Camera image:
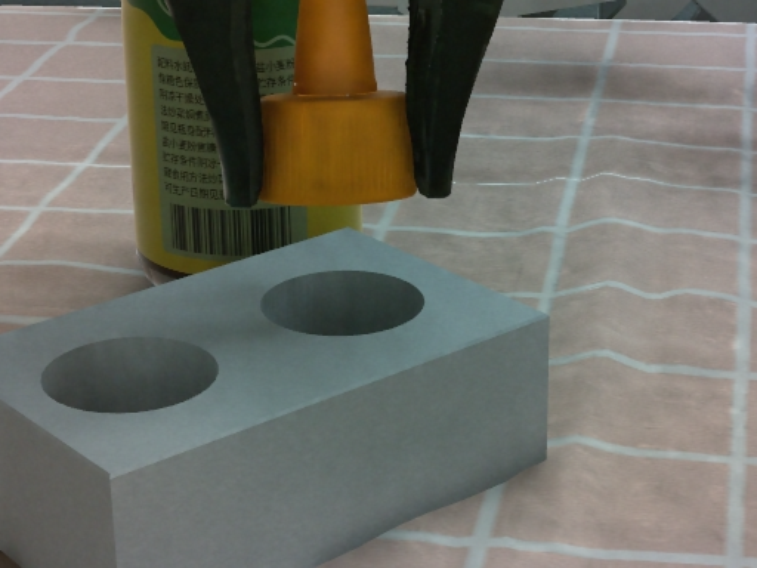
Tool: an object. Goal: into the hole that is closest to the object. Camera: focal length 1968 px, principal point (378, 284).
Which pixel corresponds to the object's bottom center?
(336, 195)
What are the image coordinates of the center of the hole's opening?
(342, 302)
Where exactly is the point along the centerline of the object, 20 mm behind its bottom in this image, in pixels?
(333, 93)
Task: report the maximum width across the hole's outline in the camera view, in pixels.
164
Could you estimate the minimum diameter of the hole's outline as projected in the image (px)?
65
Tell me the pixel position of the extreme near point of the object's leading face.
(336, 206)
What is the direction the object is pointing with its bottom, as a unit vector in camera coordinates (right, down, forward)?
[0.03, 0.99, 0.16]
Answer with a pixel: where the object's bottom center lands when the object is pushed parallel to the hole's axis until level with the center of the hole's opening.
(339, 301)
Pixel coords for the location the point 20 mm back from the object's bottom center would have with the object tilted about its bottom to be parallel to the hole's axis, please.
(334, 97)
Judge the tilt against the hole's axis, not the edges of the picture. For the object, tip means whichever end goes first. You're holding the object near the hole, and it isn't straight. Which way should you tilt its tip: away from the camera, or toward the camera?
away
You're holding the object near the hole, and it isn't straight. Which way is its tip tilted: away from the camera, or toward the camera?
toward
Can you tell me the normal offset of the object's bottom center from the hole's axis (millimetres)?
1
